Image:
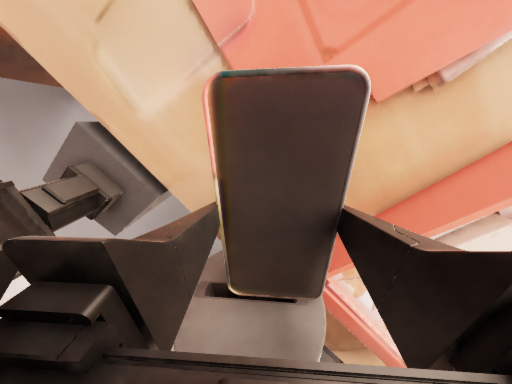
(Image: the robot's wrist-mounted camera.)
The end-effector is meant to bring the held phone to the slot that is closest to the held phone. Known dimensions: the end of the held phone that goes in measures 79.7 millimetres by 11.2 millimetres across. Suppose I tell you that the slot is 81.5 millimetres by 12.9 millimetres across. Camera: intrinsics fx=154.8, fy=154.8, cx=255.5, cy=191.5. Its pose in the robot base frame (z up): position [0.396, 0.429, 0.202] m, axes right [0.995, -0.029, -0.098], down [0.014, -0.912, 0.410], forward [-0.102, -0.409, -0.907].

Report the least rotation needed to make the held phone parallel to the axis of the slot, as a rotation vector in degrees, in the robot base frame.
[1, 0, 0]
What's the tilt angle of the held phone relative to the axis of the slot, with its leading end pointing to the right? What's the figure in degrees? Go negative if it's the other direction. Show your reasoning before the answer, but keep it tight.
Leading end at [273, 292]
50 mm back along its center line: [275, 249]
If it were straight, that would be at [274, 250]
The difference has a component of 0.6 px to the right
At about 1.33 px/mm, that's 0.6 / 1.33 = 0.5 mm
Its rear end leans asin(0.5 / 50) = 1° that way, so its leading end points to the left
Final answer: -1
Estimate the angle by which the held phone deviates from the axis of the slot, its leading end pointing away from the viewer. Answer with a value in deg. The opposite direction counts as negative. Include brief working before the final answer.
Leading end at [273, 292]
50 mm back along its center line: [275, 249]
If it were straight, that would be at [274, 250]
The difference has a component of 0.4 px away from the viewer
At about 1.0 px/mm, that's 0.4 / 1.0 = 0.4 mm
Its rear end leans asin(0.4 / 50) = 0° that way
Final answer: 0
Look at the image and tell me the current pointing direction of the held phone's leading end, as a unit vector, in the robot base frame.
[-0.01, -1.00, 0.01]
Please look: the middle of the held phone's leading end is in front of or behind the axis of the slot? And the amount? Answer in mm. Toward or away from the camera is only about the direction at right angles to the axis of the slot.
In front, 1.0 mm
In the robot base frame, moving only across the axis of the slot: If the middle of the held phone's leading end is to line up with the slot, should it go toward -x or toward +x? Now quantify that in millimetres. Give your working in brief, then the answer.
Move to the right ≈ -21.1 mm, along [1.00, 0.00, -0.08]
Move away from the viewer ≈ 1.0 mm, along [-0.08, 0.00, -1.00]
x: -21.1 × 1.0 + 1.0 × -0.08 = -21.2 mm
Final answer: -x, 21.2 mm
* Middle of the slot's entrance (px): [250, 292]
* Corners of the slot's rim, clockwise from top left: [208, 282], [295, 288], [297, 303], [203, 296]
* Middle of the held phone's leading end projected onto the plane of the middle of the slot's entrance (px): [273, 293]
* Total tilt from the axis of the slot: 1 degree
